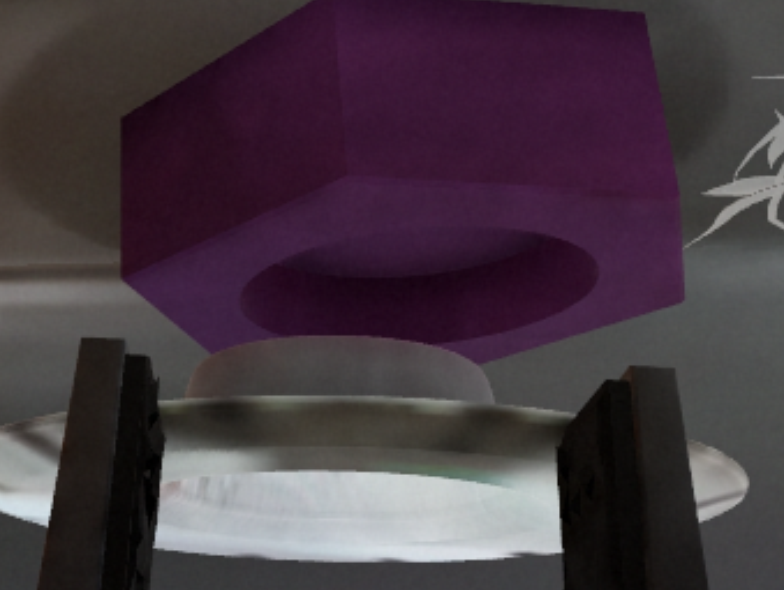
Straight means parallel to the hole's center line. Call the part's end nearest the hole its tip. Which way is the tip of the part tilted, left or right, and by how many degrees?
Right, 4 degrees

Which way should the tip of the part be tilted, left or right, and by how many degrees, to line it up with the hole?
Left, 4 degrees

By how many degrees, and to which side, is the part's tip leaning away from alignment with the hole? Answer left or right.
4 degrees, right

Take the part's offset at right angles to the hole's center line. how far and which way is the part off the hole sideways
12 mm left

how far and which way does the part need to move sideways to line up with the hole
12 mm right

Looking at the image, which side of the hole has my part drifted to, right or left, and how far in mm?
Left, 12 mm
